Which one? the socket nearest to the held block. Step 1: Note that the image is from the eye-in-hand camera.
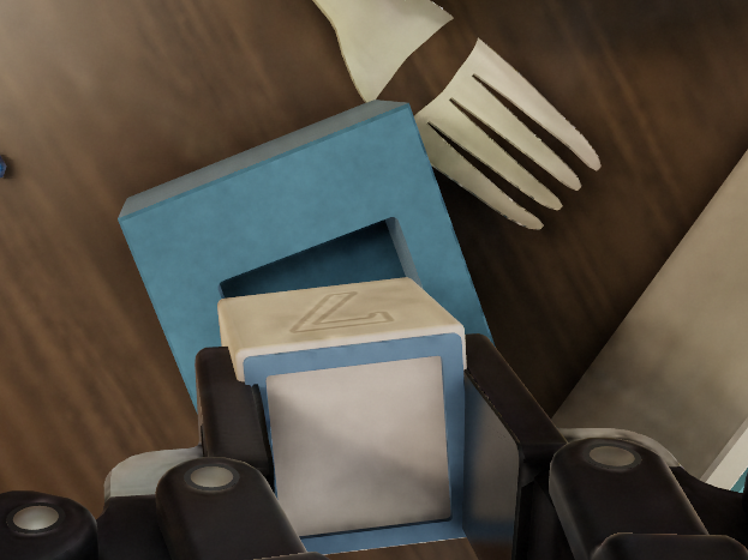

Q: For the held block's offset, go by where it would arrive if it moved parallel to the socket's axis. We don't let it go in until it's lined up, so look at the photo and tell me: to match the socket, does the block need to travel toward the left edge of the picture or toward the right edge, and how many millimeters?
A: Toward the right edge, 6.0 mm
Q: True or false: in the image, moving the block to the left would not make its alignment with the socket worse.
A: False
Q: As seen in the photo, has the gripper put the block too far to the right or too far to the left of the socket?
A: It has put it too far to the left.
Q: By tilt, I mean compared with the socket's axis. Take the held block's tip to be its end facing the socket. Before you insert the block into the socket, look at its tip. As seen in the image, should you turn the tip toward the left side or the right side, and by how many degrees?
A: The right side, 3 degrees
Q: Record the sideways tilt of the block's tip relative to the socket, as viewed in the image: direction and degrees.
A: Left, 3°
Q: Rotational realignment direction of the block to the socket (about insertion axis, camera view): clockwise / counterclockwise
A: counterclockwise
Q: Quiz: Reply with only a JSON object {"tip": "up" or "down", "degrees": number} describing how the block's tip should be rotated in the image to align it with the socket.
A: {"tip": "down", "degrees": 3}
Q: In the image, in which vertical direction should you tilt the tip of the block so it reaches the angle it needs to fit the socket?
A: Down
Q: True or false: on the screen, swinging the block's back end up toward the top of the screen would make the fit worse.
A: False
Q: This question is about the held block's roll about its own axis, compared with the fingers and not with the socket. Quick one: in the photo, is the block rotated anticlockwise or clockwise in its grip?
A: It's rotated anticlockwise in its grip.
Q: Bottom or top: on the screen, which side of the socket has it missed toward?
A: bottom
